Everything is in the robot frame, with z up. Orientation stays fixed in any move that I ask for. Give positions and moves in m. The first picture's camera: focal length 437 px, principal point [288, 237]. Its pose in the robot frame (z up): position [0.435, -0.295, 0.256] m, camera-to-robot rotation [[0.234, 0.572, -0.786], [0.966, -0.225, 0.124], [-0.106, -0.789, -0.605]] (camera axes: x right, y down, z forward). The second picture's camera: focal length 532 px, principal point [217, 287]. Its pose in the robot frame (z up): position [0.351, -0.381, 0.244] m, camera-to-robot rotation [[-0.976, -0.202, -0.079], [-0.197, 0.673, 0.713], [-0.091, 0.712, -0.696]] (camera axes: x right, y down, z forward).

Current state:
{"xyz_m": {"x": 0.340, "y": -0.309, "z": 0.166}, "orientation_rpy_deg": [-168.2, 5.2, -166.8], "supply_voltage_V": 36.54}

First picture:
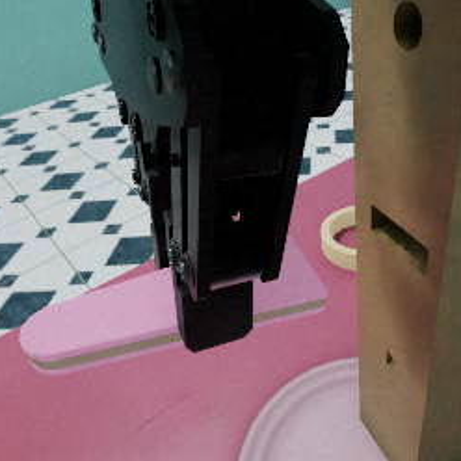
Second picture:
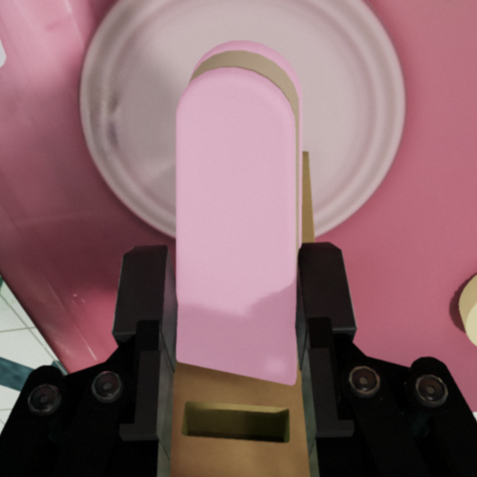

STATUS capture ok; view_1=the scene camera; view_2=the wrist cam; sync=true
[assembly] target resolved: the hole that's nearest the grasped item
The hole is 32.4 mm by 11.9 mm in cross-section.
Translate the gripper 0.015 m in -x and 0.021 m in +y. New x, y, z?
{"x": 0.325, "y": -0.288, "z": 0.166}
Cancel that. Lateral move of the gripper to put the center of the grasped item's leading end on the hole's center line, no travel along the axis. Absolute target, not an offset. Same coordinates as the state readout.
{"x": 0.340, "y": -0.309, "z": 0.163}
